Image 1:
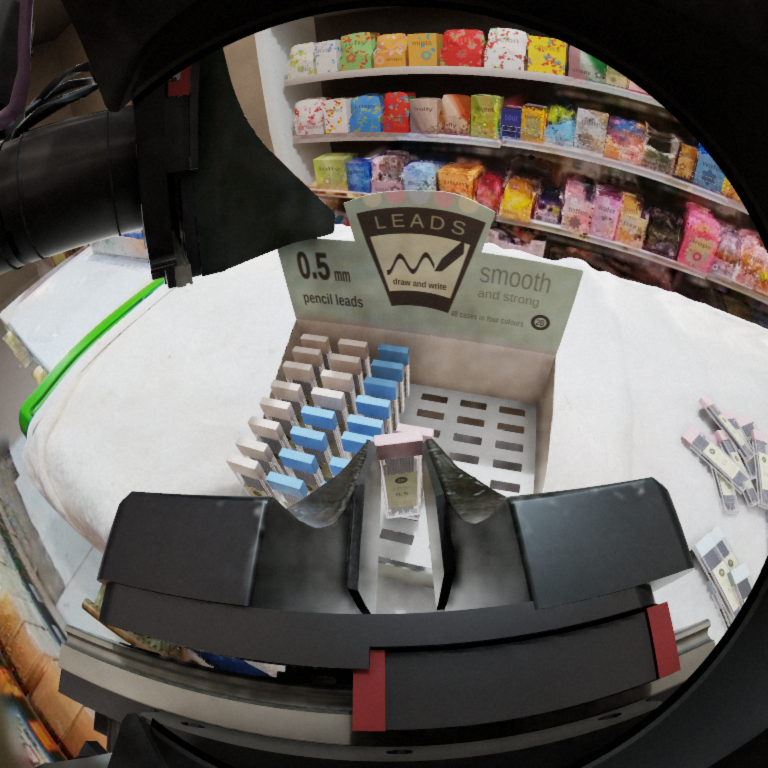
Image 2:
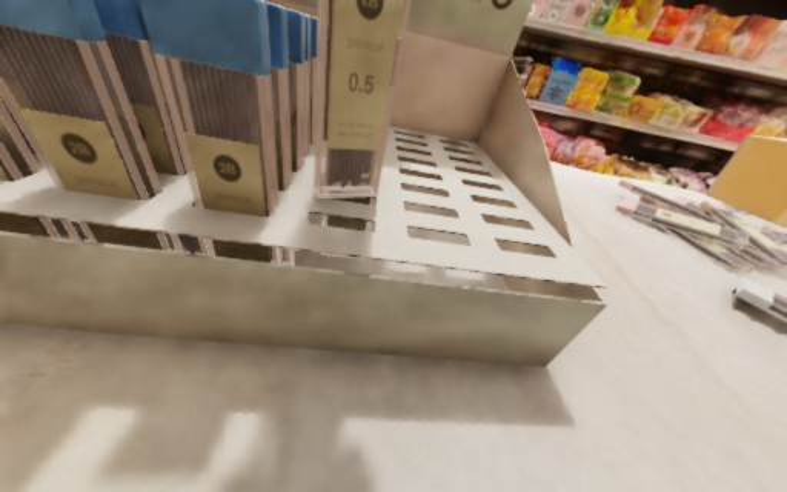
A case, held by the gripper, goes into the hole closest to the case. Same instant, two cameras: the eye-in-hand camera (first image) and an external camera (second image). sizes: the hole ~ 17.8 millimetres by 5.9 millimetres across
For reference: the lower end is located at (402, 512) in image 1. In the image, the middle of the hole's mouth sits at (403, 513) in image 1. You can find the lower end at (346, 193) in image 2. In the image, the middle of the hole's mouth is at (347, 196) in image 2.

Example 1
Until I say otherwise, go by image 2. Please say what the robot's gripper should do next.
Twist the case 21° clockwise, as seen from its top. Then guide it straight in.

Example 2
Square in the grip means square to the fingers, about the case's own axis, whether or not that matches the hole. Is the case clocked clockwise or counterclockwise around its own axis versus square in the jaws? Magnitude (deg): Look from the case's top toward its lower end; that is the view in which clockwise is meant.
counterclockwise, 5°

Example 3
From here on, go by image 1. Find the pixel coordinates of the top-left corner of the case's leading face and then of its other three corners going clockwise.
(385, 510), (418, 506), (420, 515), (386, 519)

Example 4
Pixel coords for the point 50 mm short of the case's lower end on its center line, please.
(400, 468)

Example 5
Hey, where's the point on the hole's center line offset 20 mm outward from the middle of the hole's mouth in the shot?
(402, 497)

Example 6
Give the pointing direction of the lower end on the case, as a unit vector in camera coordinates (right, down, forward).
[0.06, 0.66, 0.75]

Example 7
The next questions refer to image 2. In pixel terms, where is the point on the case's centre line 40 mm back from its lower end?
(363, 22)

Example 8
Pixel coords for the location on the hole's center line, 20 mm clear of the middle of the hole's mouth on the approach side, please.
(354, 127)

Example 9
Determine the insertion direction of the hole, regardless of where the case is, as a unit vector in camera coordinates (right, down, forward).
[-0.19, 0.78, 0.59]

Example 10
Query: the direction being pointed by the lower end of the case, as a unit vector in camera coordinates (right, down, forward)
[-0.20, 0.77, 0.61]

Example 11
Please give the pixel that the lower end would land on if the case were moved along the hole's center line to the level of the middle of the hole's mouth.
(346, 196)

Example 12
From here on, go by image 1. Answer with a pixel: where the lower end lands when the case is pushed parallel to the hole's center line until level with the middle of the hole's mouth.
(402, 513)

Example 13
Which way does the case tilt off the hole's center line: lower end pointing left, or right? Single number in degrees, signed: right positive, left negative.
0

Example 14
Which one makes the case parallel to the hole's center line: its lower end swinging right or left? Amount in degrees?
0°
